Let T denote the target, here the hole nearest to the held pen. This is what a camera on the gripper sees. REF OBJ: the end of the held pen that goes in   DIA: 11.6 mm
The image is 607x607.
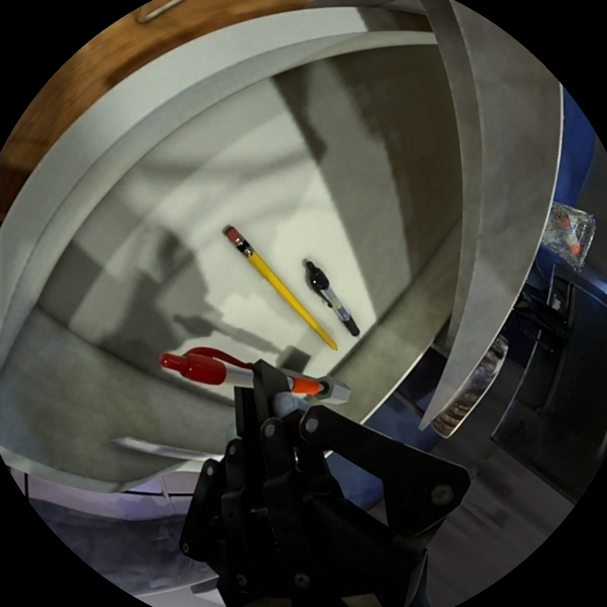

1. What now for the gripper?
Swing the held pen's rear end 5° up in the image and 5° away from the camera, pivoting on its leading end. Then push it straight in.
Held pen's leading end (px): [321, 387]
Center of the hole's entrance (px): [322, 387]
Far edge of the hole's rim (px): [316, 386]
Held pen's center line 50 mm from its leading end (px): [292, 384]
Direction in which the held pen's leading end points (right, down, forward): [0.46, 0.36, 0.81]
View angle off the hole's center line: 28°
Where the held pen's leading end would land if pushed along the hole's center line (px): [322, 388]
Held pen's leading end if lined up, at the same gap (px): [321, 387]
